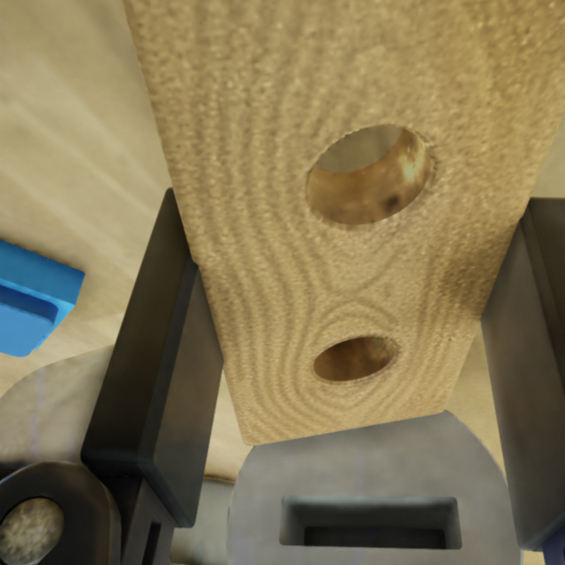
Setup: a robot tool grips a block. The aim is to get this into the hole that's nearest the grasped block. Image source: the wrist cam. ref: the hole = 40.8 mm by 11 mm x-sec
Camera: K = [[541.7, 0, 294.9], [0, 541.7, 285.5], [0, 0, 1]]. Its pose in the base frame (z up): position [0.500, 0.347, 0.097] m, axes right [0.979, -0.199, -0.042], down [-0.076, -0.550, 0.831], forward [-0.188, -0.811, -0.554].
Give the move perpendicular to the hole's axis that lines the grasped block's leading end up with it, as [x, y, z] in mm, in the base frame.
[3.6, -0.2, 15.7]
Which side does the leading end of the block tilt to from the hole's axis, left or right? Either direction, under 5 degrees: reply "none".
Left
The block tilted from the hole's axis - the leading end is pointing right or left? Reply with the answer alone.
Left
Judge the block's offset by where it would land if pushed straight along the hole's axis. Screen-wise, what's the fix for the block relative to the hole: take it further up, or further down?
Take it further down on the screen.
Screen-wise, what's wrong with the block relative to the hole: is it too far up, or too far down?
It's too far up on the screen.
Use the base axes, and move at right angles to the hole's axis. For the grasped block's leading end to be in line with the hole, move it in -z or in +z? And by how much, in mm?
16 mm +z
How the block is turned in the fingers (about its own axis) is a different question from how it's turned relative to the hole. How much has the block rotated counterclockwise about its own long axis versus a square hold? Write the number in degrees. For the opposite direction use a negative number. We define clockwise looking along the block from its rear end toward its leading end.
14
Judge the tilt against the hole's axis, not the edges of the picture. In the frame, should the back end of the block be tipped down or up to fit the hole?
down
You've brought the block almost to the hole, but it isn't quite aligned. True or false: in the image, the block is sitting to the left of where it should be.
True
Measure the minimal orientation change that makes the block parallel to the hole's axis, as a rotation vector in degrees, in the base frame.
[5, 0, 7]
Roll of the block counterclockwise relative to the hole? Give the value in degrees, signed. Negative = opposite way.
13
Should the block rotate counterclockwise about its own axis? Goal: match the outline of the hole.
No
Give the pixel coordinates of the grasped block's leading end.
(340, 407)
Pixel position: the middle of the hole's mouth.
(367, 521)
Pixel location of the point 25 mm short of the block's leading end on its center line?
(345, 339)
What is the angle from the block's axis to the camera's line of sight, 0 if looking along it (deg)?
26
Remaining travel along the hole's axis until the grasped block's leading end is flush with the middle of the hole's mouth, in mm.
Hard to tell from nearly end-on: probably 24 to 39 mm. A look from the side would settle it.
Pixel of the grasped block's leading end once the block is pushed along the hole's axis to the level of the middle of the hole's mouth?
(350, 452)
